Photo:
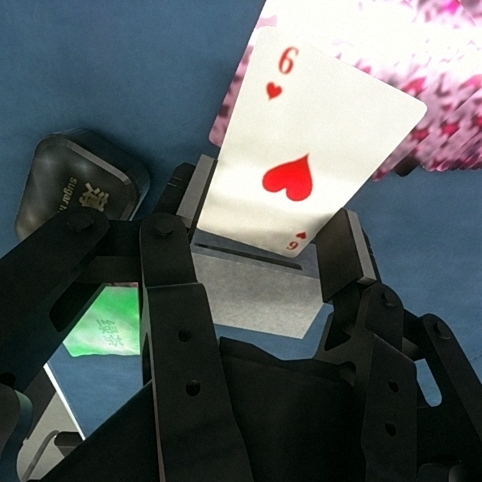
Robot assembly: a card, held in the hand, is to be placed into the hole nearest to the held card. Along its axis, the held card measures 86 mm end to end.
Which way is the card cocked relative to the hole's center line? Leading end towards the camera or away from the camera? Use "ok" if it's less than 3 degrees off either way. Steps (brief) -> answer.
If it were straight, the card would be seen about 58° from end-on
It's seen about 43° from end-on
Its tail end leans 58 - 43 = 15° towards the camera, so its leading end points away from the camera
Final answer: Away

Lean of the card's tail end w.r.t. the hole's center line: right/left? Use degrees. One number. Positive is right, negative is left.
9

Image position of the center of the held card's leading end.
(246, 243)

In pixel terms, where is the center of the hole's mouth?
(249, 255)

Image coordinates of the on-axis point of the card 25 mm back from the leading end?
(265, 212)

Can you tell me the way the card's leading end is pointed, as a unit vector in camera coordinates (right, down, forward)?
[-0.34, 0.60, 0.73]

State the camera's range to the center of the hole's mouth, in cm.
13.9 cm

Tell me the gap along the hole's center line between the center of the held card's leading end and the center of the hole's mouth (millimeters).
6.5

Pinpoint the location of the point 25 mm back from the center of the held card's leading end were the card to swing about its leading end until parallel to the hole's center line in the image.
(259, 202)

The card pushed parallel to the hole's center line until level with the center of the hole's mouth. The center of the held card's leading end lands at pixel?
(243, 253)

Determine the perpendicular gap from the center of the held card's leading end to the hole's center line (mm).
3.3
